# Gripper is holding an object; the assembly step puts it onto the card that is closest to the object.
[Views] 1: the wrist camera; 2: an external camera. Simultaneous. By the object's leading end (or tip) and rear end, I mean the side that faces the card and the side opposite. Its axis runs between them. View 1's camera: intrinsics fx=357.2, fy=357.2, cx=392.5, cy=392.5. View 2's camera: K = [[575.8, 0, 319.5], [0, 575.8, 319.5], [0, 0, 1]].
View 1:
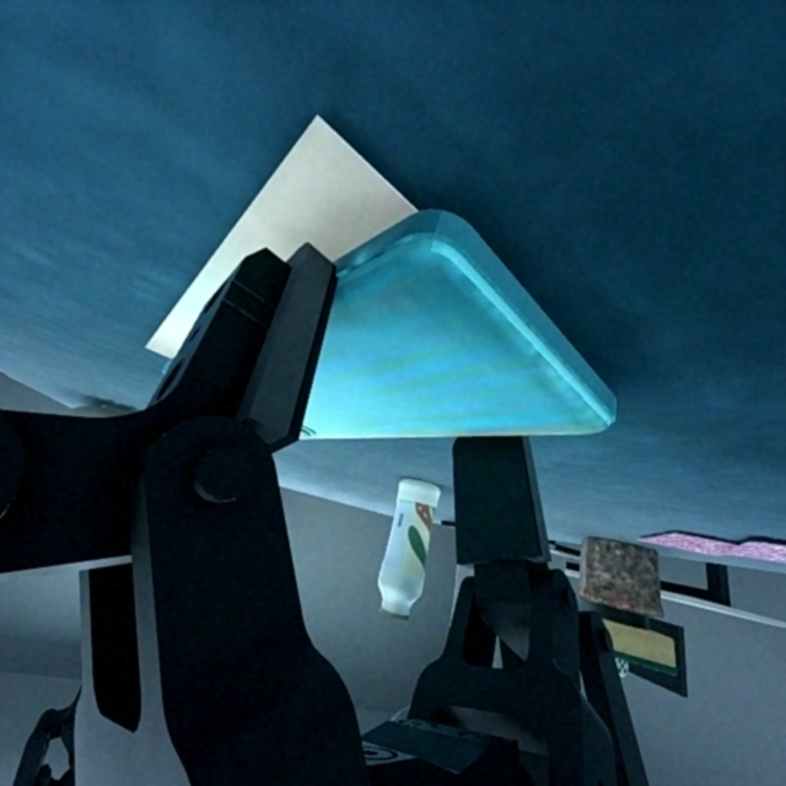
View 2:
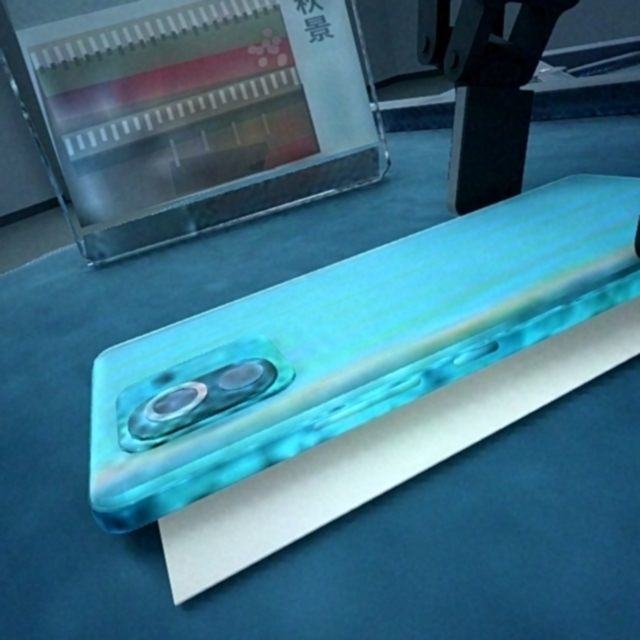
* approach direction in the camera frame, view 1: [0.23, -0.90, 0.36]
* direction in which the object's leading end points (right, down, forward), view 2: [0.27, 0.88, 0.39]
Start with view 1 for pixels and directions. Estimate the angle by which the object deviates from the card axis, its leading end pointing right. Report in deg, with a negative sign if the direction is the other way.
4
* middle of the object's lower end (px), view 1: (322, 377)
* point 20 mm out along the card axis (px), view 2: (404, 247)
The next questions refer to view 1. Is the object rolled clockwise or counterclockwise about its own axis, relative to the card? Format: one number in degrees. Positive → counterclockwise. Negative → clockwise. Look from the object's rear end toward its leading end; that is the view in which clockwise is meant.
-2
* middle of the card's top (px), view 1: (324, 365)
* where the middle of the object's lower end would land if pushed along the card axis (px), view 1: (326, 366)
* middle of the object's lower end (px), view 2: (416, 307)
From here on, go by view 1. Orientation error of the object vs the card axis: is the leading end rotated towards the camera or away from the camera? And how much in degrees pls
0°
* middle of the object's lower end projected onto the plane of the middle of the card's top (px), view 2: (419, 321)
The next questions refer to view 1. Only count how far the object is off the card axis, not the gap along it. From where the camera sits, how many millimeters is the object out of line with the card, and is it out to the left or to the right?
1 mm, to the right
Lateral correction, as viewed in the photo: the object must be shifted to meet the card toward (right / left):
Left
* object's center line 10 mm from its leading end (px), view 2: (408, 270)
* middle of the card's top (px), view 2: (417, 321)
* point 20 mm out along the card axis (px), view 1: (305, 420)
